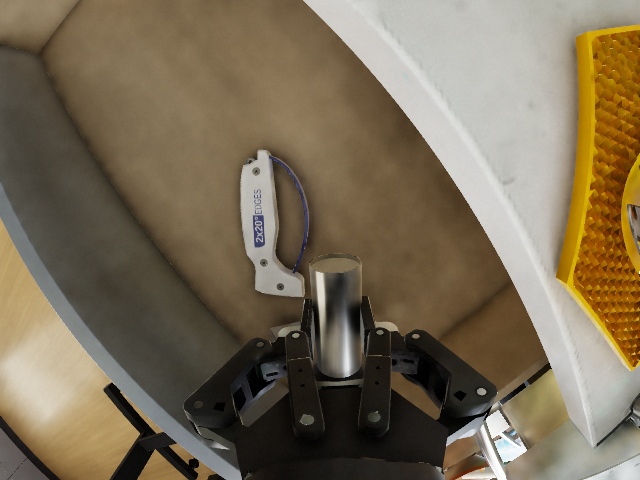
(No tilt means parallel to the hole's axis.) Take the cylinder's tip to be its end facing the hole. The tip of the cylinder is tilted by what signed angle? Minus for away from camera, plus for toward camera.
-5°
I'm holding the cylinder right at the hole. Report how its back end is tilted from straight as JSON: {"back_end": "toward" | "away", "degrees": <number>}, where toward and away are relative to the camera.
{"back_end": "toward", "degrees": 5}
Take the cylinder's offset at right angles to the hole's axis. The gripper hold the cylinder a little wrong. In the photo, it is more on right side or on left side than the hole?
Right side
